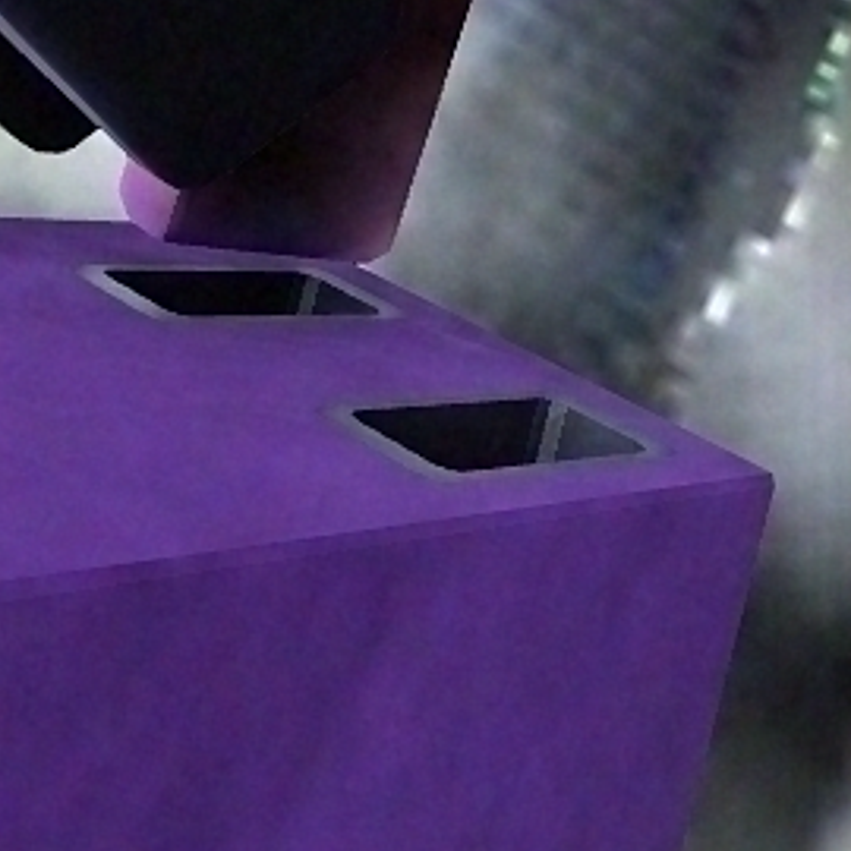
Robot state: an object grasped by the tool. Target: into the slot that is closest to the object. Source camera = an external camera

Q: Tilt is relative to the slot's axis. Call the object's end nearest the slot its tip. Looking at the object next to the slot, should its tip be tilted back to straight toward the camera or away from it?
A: Its tip should be tilted back toward the camera.
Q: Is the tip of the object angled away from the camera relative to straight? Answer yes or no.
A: yes
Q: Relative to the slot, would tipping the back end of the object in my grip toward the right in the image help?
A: No
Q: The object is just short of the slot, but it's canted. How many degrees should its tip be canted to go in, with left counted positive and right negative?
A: -2.9°
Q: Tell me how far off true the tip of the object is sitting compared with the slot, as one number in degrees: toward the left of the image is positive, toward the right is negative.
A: 2.9°
